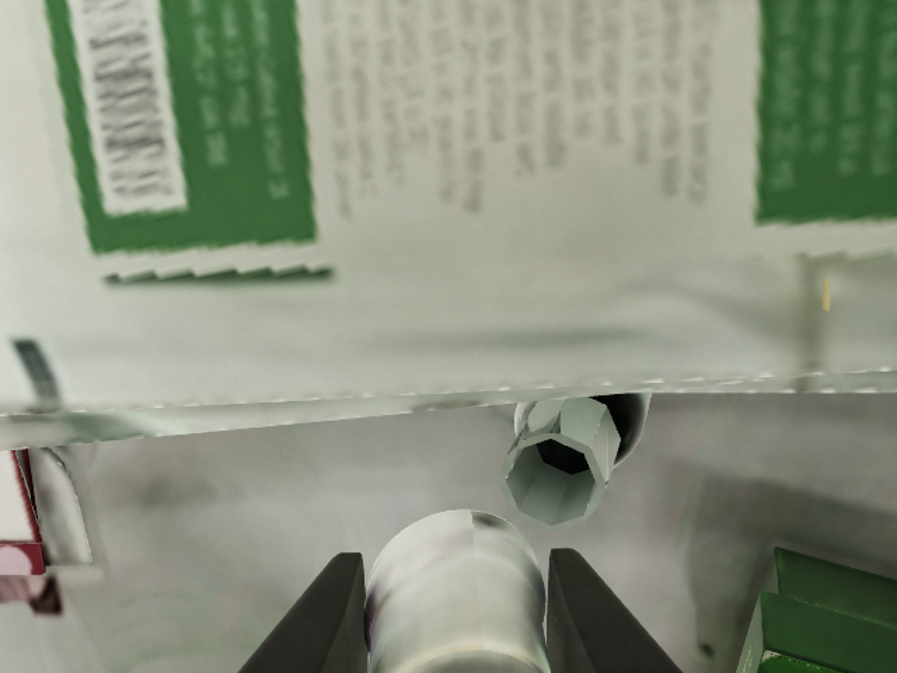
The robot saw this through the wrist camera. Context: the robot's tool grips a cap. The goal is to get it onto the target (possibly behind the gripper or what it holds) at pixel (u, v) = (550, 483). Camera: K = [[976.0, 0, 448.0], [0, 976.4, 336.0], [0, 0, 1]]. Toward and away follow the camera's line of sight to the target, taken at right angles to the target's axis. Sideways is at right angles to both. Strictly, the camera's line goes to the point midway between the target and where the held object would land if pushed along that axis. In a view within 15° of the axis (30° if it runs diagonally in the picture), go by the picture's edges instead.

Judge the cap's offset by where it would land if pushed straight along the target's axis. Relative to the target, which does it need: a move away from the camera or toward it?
toward
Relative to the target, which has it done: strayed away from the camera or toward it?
away
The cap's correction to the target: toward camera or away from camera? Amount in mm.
Toward camera, 2.5 mm.
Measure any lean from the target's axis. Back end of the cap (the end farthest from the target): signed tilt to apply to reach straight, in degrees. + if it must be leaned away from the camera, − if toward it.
8°
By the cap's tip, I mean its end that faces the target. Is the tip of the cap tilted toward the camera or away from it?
away
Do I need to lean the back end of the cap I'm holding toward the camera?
No.
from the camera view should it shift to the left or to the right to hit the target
to the right
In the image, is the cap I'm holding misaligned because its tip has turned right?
No
